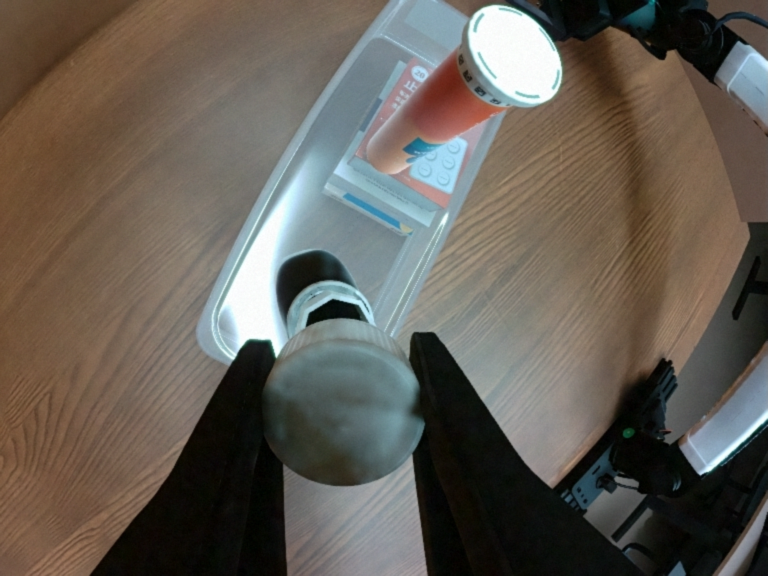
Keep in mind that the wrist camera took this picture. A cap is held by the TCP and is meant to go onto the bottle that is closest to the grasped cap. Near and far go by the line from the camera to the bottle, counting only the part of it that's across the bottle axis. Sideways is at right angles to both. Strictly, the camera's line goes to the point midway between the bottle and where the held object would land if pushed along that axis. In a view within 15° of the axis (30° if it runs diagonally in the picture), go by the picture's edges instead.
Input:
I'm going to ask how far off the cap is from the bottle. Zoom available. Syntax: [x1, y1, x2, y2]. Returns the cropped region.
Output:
[220, 250, 450, 480]
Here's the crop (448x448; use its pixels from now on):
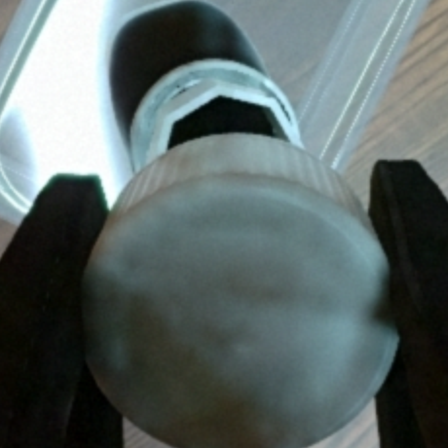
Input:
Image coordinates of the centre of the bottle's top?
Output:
[229, 163]
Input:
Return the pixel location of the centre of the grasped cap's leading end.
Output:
[238, 269]
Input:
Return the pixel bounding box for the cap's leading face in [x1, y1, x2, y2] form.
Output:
[101, 132, 377, 387]
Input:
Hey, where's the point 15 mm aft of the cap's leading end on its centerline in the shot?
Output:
[238, 332]
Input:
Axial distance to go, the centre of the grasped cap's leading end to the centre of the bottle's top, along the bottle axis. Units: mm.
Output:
37.1 mm
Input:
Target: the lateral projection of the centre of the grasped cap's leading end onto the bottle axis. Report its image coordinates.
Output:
[284, 235]
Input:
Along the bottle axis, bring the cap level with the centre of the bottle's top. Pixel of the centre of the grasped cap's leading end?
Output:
[197, 186]
